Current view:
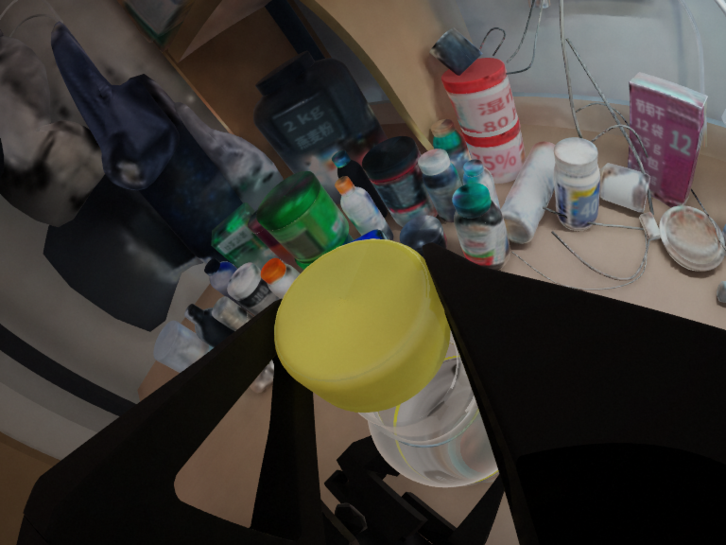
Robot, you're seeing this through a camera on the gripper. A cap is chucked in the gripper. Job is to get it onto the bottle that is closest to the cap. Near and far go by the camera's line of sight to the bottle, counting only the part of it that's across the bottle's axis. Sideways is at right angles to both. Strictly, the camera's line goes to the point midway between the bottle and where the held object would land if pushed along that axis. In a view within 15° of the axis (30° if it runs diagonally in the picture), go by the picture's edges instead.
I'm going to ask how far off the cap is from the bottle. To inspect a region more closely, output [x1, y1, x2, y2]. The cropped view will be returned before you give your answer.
[280, 260, 510, 490]
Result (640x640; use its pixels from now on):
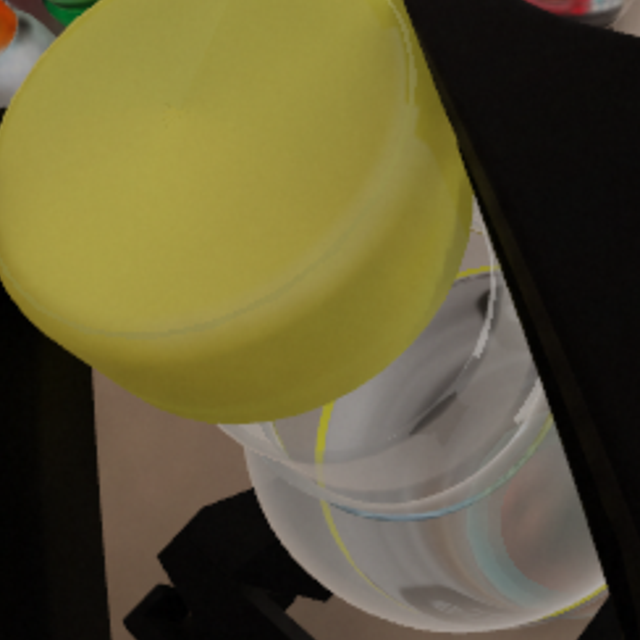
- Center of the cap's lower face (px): [261, 219]
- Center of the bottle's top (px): [330, 292]
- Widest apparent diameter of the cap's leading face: 428 px
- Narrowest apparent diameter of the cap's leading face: 344 px
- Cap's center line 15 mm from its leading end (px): [196, 133]
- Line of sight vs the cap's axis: 37°
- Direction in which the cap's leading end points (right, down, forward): [0.39, 0.63, 0.67]
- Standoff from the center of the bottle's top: 12.2 mm
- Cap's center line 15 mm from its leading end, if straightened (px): [183, 145]
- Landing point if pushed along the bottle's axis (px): [311, 264]
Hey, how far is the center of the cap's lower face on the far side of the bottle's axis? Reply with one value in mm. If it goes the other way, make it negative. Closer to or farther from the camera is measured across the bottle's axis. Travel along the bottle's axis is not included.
4.1
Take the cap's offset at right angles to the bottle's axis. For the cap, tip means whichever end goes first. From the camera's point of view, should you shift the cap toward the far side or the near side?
The near side
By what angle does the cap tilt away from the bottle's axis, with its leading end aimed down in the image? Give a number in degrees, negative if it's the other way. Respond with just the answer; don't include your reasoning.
6
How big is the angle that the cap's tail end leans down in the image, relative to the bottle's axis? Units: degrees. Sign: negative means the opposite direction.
-6
